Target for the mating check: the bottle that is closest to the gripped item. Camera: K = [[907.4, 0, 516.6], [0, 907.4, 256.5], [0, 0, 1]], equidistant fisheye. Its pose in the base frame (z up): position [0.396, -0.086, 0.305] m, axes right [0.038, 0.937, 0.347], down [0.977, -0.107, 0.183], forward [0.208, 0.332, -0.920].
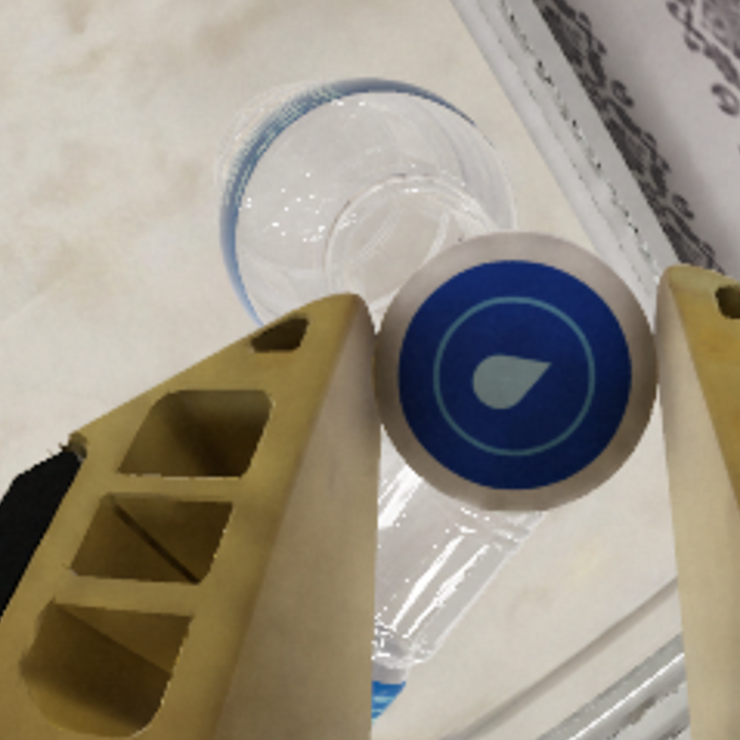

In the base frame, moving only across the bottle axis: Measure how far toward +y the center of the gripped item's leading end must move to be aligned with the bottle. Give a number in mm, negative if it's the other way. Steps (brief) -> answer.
Move to the right ≈ -0.2 mm, along [0.04, 1.00, 0.00]
Move toward the bottom of the picture ≈ -1.8 mm, along [1.00, -0.04, 0.00]
y: -0.2 × 1.0 + -1.8 × -0.04 = -0.1 mm
So: -0.1
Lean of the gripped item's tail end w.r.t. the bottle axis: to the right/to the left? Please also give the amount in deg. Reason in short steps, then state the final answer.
Leading end at (518, 358)
10 mm back along its center line: (515, 370)
If it were straight, that would be at (550, 384)
The difference has a component of 32.1 px to the left
At about 8.6 px/mm, that's 32.1 / 8.6 = 3.7 mm
Its tail end leans asin(3.7 / 10) = 22° that way, so its leading end points to the right
So: left, 22°
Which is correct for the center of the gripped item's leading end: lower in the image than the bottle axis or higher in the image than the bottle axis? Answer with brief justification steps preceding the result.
Leading end at (518, 358), bottle at (435, 281)
Gap along the axis ≈ 36.6 mm
Pushed straight on, it lands at (437, 291)
Its miss has a component of 10.9 px toward the bottom of the picture
Scale that way ≈ 6.23 px/mm
Offset = 10.9 / 6.23 = 1.7 mm
So: lower
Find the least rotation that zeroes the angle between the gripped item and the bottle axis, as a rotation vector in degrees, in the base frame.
[-22, 12, 0]
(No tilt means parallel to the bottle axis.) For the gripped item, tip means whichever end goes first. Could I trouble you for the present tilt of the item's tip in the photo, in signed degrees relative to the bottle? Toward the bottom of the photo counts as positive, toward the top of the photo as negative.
+10°
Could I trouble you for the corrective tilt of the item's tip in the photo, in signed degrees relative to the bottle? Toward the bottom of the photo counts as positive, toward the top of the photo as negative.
-10°
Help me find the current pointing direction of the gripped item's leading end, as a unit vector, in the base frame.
[0.20, 0.37, -0.91]
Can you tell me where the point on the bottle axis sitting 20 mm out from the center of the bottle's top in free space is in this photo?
(474, 311)
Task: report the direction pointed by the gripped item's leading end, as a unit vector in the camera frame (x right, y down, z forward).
[0.03, -0.01, 1.00]
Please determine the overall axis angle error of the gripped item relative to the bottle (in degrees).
24°
